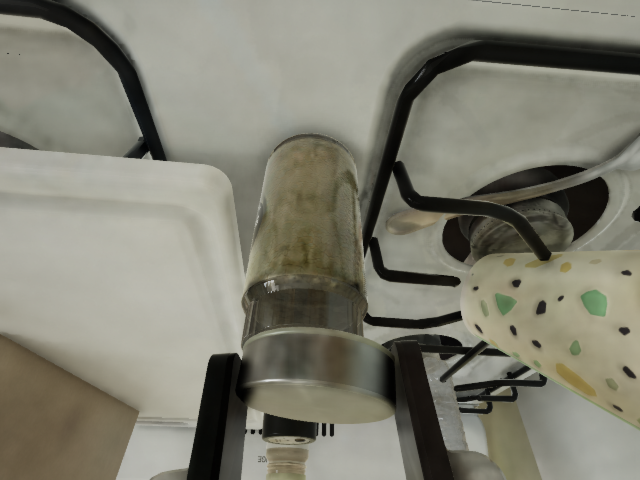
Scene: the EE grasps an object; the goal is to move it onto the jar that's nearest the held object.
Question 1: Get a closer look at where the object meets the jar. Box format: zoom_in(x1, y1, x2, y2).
zoom_in(190, 210, 460, 480)
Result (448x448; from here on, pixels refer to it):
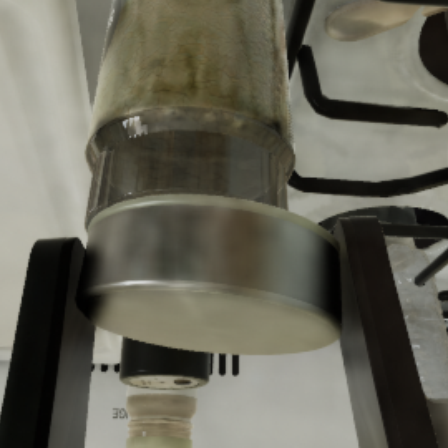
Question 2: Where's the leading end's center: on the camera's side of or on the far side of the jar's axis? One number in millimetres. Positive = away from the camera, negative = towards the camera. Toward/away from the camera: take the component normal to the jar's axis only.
-3
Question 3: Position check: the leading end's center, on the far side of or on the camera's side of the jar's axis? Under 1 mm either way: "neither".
Camera's side
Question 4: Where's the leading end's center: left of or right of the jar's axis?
Right
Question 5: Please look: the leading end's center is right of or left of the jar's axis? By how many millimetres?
Right, 5 mm
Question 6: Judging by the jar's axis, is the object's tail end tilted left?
Yes
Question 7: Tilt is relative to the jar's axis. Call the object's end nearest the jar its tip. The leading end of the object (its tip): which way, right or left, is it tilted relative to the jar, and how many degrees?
Right, 4°
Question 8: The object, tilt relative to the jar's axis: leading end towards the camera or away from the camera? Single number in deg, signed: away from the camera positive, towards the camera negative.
-1
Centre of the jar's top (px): (187, 235)
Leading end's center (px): (213, 245)
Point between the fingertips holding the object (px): (208, 233)
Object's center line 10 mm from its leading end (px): (208, 304)
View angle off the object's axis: 71°
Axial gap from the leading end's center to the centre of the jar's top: 3 mm
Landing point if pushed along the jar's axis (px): (214, 229)
